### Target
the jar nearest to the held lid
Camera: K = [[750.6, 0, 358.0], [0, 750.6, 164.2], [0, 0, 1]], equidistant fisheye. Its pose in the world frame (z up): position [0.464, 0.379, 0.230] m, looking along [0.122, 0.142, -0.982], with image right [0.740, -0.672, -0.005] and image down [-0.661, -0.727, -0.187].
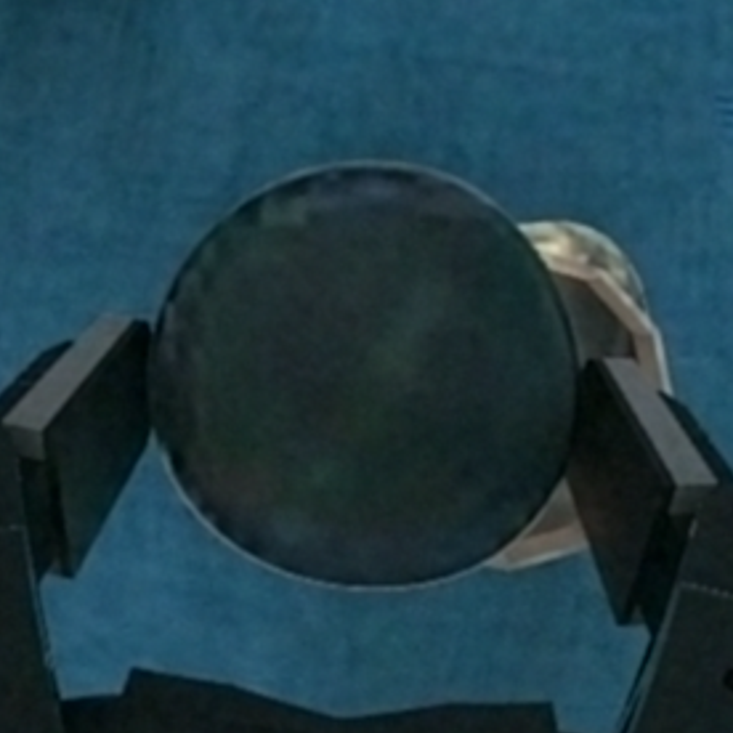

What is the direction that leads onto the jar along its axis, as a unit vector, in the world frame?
[0.00, 0.00, -1.00]

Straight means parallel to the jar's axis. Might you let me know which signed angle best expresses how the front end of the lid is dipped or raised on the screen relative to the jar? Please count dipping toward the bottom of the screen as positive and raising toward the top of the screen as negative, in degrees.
-16°

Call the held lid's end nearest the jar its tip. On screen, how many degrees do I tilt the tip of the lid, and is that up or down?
16°, down

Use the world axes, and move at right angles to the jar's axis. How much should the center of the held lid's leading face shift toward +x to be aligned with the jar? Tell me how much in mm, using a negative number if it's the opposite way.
13.8

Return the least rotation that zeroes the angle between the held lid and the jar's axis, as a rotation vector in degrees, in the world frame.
[-11, 12, 0]

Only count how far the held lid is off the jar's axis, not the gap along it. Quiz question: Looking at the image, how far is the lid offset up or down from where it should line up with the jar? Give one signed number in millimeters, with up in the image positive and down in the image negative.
+9.8 mm

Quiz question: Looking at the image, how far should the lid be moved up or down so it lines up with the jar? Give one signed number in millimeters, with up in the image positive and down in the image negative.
-9.8 mm

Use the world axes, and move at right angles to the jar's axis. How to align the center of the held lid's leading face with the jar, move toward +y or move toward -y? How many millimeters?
-y, 25.8 mm

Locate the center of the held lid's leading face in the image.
(369, 371)

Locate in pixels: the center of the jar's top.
(519, 413)

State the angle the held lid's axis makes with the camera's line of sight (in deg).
21°

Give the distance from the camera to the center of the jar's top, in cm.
14.1 cm

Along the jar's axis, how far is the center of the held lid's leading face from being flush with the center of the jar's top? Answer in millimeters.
Hard to tell when looking along the axis: roughly 7 to 22 mm. A look from the side would help.

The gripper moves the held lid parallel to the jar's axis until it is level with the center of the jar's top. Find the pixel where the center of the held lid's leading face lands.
(369, 364)

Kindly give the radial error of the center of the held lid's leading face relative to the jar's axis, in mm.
29.2 mm
